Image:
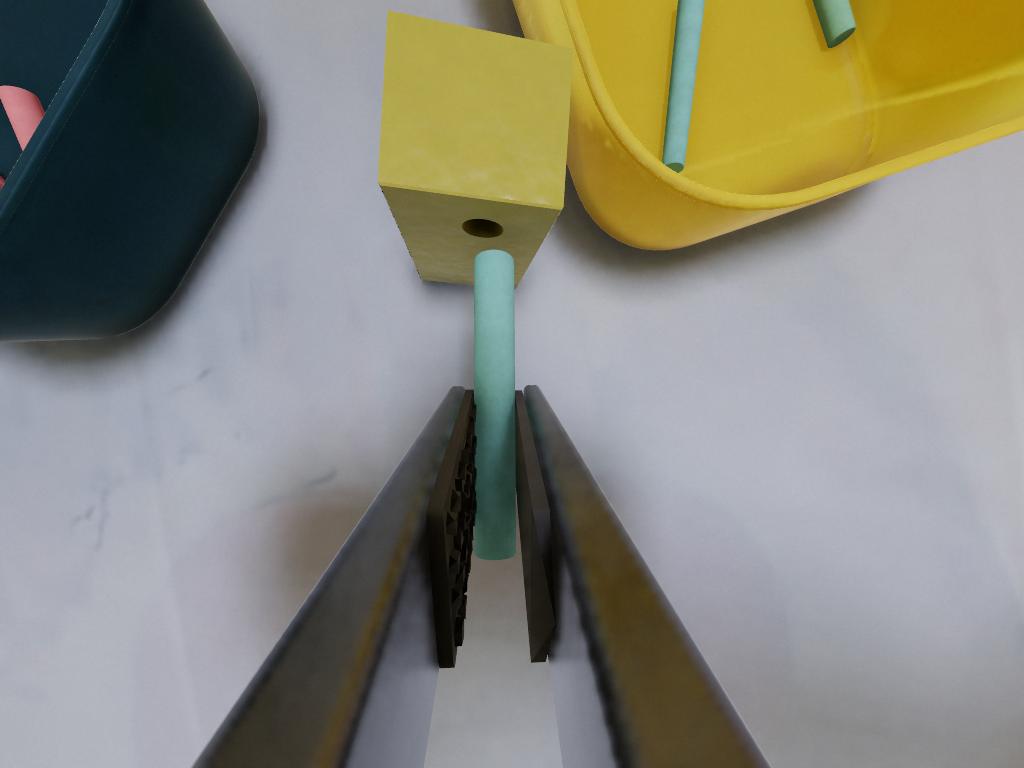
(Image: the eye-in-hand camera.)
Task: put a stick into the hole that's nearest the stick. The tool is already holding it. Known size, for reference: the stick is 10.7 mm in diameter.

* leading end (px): (494, 260)
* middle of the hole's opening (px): (482, 228)
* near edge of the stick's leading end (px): (494, 248)
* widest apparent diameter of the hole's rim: 42 px
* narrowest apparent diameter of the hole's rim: 18 px
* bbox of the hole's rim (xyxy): [461, 218, 503, 237]
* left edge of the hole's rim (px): (461, 226)
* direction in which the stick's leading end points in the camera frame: [-0.02, -0.98, 0.21]
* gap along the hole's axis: 9.0 mm
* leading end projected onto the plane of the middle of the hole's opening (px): (496, 227)
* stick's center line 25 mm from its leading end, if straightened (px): (488, 353)
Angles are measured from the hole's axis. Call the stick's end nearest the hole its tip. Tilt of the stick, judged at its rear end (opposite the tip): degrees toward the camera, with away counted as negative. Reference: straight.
13.3°
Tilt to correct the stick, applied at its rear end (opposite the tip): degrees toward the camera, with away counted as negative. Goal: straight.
-13.3°
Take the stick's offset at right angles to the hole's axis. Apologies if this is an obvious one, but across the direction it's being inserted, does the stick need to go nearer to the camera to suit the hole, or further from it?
further
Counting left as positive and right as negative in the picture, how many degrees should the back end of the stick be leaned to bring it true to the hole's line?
3.2°
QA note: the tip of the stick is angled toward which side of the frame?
Left
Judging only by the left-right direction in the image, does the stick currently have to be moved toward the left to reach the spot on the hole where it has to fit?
Yes
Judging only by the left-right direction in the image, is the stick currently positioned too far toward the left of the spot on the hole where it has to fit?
No
